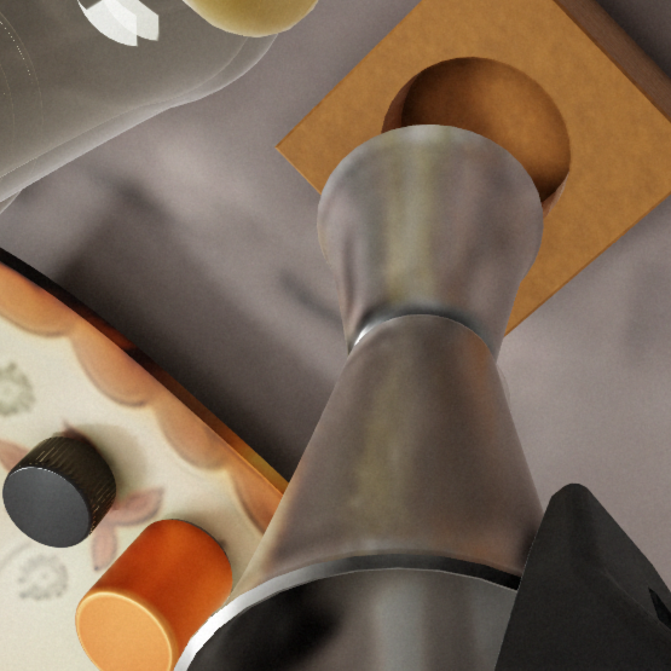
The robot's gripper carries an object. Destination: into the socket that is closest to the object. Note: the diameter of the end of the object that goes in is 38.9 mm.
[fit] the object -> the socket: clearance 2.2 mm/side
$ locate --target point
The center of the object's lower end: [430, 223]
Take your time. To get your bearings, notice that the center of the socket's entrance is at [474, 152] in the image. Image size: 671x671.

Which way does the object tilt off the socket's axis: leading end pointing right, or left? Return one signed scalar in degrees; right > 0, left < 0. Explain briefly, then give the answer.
Leading end at [430, 223]
50 mm back along its center line: [417, 431]
If it were straight, that would be at [341, 358]
The difference has a component of 70.7 px right
At about 7.6 px/mm, that's 70.7 / 7.6 = 9.3 mm
Its rear end leans asin(9.3 / 50) = 11° that way, so its leading end points left
Answer: -11

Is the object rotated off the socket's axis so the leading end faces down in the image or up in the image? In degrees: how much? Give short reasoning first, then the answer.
Leading end at [430, 223]
50 mm back along its center line: [417, 431]
If it were straight, that would be at [341, 358]
The difference has a component of 76.0 px down in the image
At about 7.22 px/mm, that's 76.0 / 7.22 = 10.5 mm
Its rear end leans asin(10.5 / 50) = 12° that way, so its leading end points up in the image
Answer: Up, 12°

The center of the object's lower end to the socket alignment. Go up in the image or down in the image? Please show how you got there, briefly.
Leading end at [430, 223], socket at [474, 152]
Gap along the axis ≈ 53.8 mm
Pushed straight in, it lands at [485, 141]
Its miss has a component of 10.8 px up in the image
Scale that way ≈ 4.32 px/mm
Offset = 10.8 / 4.32 = 2.5 mm
Answer: Down
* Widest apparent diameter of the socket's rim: 194 px
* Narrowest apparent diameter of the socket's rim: 182 px
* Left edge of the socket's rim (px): [380, 147]
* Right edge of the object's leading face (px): [543, 218]
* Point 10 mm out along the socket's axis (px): [465, 164]
